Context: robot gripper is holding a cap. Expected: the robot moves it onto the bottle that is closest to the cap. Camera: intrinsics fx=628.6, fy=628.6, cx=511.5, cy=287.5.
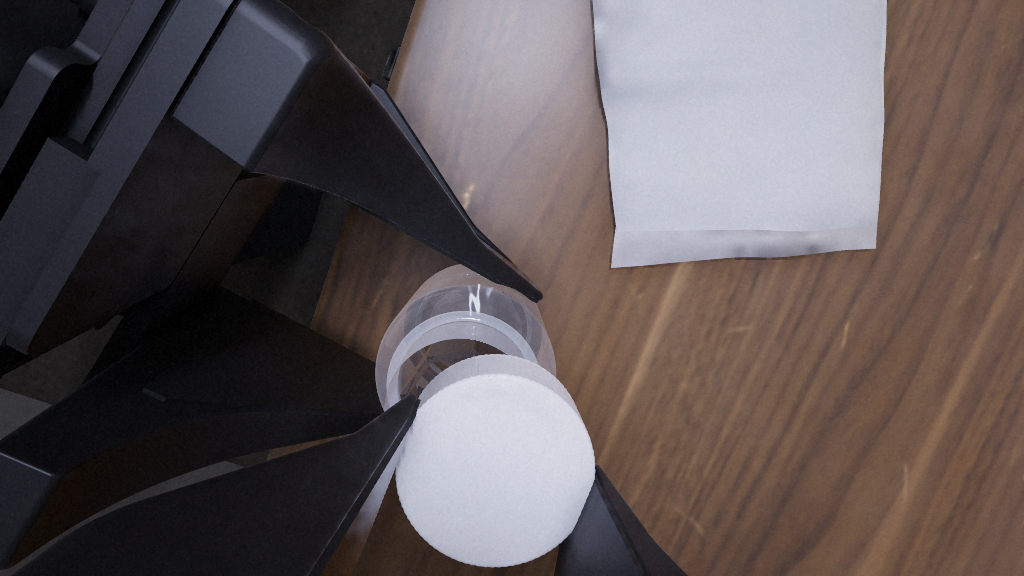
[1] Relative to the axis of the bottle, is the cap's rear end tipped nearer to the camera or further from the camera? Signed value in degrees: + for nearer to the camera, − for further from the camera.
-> 4

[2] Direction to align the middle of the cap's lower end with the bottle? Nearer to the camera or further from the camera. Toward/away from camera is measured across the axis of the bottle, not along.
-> nearer

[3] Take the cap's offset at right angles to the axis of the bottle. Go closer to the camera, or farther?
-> Closer.
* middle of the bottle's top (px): (461, 408)
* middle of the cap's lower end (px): (495, 440)
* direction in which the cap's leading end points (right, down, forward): [-0.03, -0.10, 0.99]
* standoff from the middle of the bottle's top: 3.5 mm
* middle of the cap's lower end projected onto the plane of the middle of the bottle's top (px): (495, 433)
